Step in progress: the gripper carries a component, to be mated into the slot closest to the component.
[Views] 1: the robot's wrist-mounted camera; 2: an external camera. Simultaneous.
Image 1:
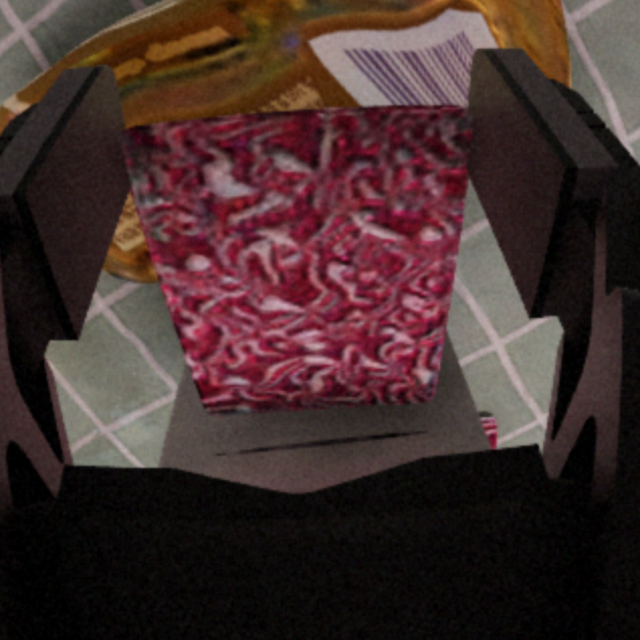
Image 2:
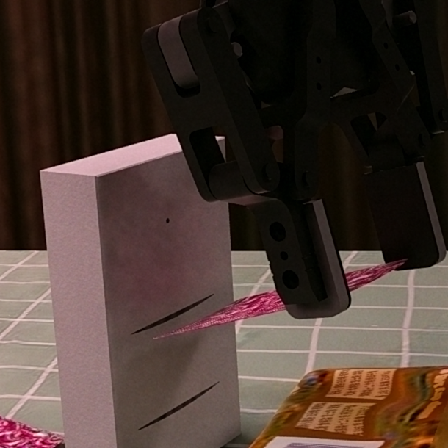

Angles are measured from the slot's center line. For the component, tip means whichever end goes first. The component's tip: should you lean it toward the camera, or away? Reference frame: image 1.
toward
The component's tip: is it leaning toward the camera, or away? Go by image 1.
away
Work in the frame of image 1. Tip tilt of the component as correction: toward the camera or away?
As correction, the tip should be tilted 21° toward the camera.
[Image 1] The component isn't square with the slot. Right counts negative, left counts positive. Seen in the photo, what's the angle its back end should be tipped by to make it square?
2°
